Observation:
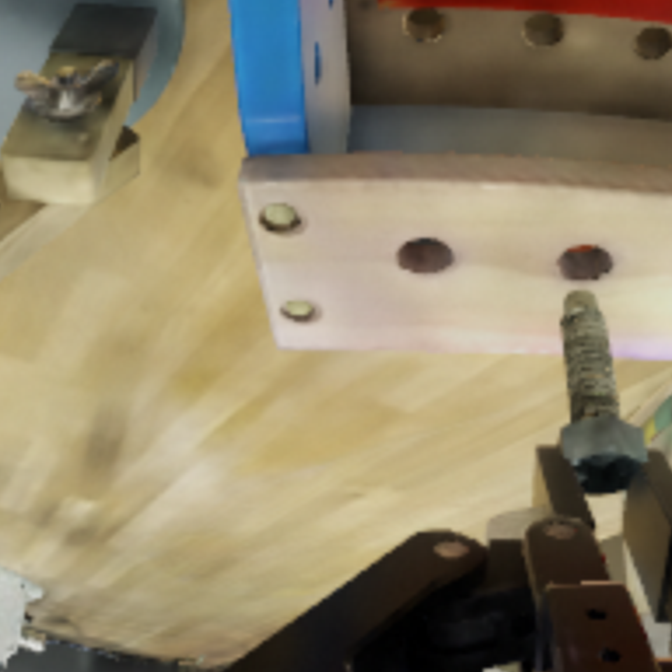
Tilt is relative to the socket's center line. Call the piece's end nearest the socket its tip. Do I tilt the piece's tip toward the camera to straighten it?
Yes.

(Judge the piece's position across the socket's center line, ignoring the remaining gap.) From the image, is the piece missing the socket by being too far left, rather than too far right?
Yes

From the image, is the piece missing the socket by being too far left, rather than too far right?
Yes

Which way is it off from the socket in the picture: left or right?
Left
